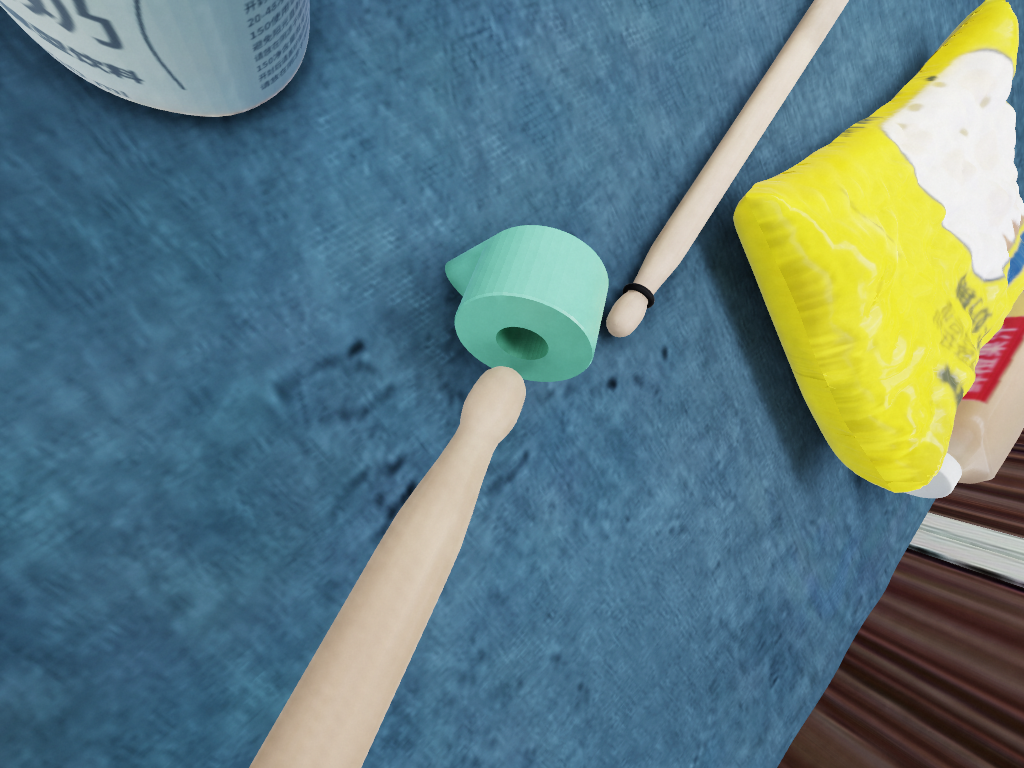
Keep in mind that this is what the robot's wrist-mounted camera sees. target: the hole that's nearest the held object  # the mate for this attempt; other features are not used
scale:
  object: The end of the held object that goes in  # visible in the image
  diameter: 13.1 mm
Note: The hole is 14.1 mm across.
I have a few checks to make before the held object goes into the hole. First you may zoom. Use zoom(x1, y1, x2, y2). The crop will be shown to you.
zoom(360, 290, 660, 590)
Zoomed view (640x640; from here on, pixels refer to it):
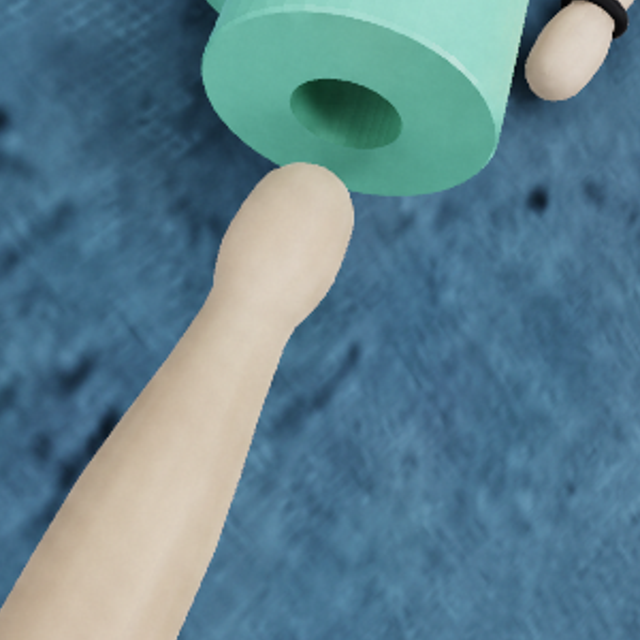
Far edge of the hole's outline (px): [336, 144]

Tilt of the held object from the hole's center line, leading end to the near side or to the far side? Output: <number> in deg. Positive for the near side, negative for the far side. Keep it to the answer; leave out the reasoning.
-8

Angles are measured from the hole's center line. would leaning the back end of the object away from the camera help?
yes
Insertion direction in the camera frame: [0.26, -0.85, 0.46]

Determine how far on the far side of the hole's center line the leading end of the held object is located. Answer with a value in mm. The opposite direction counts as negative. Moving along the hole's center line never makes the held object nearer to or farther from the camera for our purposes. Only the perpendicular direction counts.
1.6

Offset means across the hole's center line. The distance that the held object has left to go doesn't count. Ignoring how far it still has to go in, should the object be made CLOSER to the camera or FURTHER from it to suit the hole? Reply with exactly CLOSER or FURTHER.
CLOSER
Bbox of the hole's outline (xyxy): [289, 78, 402, 148]
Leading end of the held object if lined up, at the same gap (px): [327, 173]

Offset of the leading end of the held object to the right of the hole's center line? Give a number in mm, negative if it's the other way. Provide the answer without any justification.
-0.6

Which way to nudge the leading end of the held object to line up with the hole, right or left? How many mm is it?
0.6 mm right
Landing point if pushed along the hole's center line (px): [338, 120]
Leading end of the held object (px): [320, 177]
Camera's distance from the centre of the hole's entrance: 11.0 cm
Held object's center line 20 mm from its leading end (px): [251, 312]

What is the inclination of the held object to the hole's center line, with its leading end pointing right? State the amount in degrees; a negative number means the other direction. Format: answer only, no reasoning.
8

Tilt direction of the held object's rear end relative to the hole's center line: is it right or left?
Left
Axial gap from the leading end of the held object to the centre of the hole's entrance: 8.5 mm
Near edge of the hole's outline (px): [355, 83]
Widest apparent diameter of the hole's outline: 116 px
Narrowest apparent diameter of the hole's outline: 64 px
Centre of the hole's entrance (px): [345, 115]
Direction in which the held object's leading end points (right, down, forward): [0.37, -0.73, 0.58]
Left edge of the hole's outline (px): [290, 97]
